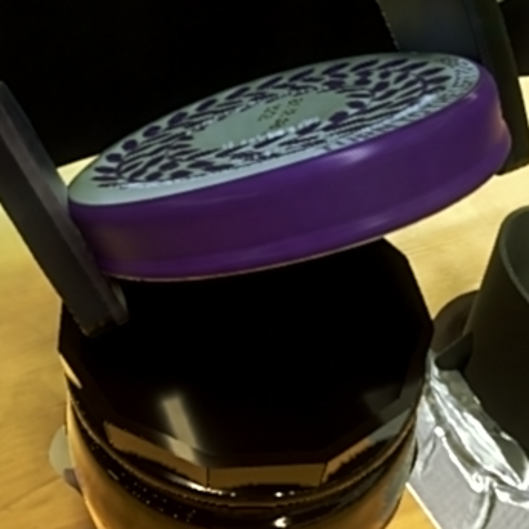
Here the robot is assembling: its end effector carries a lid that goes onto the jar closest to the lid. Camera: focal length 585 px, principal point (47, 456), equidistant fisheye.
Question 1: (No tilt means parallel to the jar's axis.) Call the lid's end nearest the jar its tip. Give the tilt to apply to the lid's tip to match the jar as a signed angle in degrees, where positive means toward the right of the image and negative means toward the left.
-19°
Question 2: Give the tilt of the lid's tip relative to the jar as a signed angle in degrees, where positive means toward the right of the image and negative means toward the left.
+19°
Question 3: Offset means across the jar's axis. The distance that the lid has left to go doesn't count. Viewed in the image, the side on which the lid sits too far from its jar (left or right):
Right
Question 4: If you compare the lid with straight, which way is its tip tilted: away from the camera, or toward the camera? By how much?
Toward the camera, 17 degrees
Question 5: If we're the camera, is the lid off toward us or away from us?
away from us
